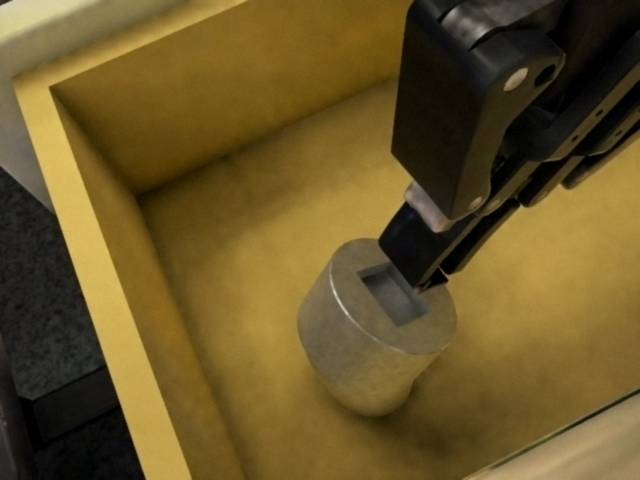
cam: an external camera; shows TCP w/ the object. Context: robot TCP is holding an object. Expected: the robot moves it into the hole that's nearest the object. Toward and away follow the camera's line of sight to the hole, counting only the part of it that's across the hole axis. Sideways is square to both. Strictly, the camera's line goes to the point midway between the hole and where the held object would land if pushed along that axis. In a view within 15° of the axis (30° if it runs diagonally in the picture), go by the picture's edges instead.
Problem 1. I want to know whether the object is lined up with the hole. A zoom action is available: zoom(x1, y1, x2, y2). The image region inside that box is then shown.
zoom(330, 220, 470, 360)
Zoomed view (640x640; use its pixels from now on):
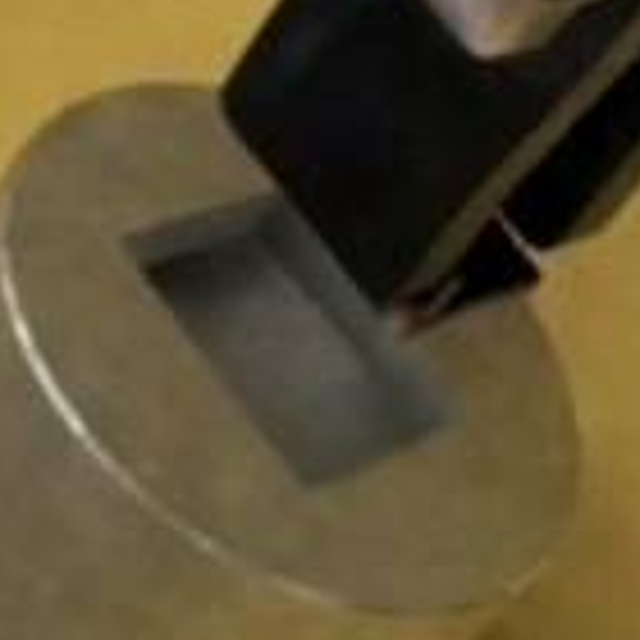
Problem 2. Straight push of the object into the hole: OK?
Yes. It's lined up and straight, so guide it straight in.
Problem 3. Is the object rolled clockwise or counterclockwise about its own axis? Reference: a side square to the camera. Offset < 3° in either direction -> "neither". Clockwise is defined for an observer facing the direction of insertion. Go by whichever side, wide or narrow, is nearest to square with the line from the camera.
Clockwise
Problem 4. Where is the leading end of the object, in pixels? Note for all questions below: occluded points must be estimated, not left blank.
(391, 218)
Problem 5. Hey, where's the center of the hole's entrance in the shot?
(300, 328)
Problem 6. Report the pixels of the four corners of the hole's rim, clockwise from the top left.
(114, 236), (295, 181), (480, 417), (303, 490)
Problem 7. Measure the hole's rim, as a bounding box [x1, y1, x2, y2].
[114, 181, 480, 490]
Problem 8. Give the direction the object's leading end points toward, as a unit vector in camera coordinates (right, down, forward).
[-0.39, 0.66, 0.64]
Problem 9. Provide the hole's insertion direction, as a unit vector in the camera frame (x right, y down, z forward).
[-0.41, 0.65, 0.64]
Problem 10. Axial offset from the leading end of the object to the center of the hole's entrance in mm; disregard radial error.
14.1 mm
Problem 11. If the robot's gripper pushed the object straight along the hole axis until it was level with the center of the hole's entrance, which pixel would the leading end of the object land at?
(304, 324)
